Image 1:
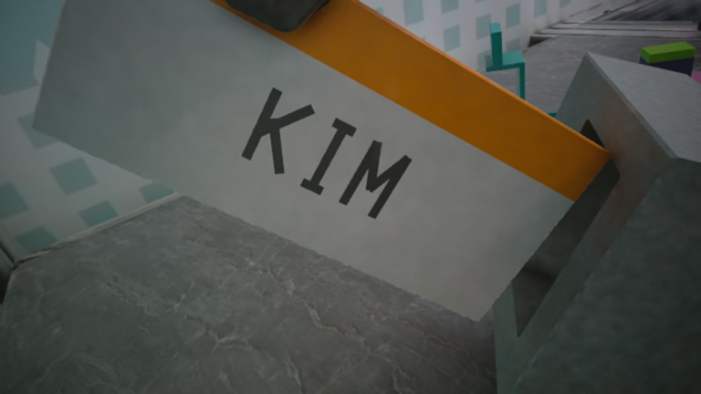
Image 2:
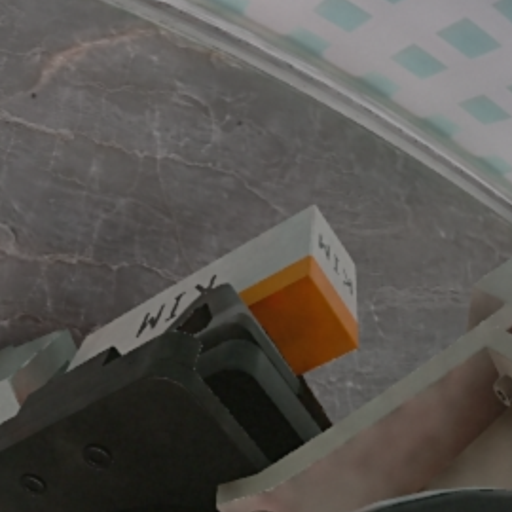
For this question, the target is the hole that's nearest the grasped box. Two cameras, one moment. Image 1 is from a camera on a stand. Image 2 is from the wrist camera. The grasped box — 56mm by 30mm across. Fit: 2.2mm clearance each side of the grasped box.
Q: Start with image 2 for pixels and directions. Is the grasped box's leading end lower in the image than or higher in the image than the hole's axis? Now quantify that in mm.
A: 3 mm higher

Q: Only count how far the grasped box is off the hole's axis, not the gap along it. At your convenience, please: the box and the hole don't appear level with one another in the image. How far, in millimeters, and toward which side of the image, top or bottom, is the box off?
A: Toward the top, 3 mm

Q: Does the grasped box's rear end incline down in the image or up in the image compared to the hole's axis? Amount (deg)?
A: 5° up

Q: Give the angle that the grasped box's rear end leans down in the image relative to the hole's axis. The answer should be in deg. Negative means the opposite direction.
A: -5

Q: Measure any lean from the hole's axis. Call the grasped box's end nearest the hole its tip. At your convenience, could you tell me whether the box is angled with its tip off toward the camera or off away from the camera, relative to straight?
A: Away

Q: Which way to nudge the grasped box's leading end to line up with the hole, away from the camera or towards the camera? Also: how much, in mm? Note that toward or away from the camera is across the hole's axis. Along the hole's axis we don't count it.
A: 3 mm away

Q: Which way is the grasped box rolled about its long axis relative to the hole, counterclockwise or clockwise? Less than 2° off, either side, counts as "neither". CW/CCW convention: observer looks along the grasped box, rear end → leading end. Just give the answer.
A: Counterclockwise

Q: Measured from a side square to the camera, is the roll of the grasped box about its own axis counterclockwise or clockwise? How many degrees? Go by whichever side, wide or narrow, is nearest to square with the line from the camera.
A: 24° counterclockwise
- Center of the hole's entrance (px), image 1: (551, 231)
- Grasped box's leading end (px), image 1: (517, 220)
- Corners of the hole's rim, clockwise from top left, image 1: (587, 117), (621, 175), (517, 339), (509, 265)
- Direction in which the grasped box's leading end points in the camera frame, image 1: [0.88, 0.42, 0.23]
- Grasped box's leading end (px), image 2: (86, 398)
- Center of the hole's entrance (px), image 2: (68, 411)
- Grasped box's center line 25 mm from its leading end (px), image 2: (129, 376)
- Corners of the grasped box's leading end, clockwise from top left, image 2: (85, 336), (127, 382), (88, 467), (38, 416)
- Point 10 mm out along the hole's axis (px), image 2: (88, 404)
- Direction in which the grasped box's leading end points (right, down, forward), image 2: [-0.73, 0.39, 0.56]
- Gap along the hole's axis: 12 mm
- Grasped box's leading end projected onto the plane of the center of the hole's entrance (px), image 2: (63, 406)
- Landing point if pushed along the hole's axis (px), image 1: (557, 231)

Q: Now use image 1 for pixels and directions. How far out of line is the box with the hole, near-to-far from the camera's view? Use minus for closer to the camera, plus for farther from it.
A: -4 mm

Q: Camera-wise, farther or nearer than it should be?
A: Nearer
